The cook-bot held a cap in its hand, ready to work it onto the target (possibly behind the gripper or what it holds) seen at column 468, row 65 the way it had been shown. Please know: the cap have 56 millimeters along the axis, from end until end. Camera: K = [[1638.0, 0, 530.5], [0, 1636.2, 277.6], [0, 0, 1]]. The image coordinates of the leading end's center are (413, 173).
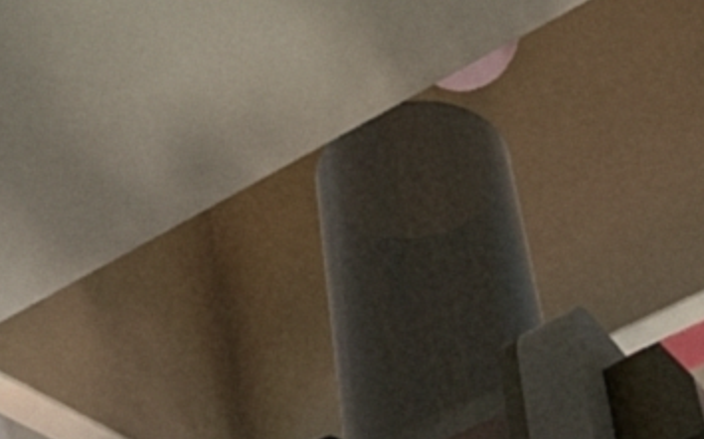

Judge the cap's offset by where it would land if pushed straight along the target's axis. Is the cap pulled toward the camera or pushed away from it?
pulled
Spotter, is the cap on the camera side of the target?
Yes
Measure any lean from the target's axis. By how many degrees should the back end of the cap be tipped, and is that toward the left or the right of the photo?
2°, toward the right.
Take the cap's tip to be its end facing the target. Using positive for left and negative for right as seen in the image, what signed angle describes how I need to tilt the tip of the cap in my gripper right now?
2°
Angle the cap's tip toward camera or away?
toward
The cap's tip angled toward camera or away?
away
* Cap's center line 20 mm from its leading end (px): (438, 332)
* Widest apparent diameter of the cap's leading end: 195 px
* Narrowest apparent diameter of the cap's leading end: 138 px
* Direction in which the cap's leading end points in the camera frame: [-0.16, -0.74, 0.66]
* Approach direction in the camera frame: [-0.20, -0.80, 0.56]
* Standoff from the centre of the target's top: 13.7 mm
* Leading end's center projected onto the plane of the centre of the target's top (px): (391, 68)
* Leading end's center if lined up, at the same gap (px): (493, 169)
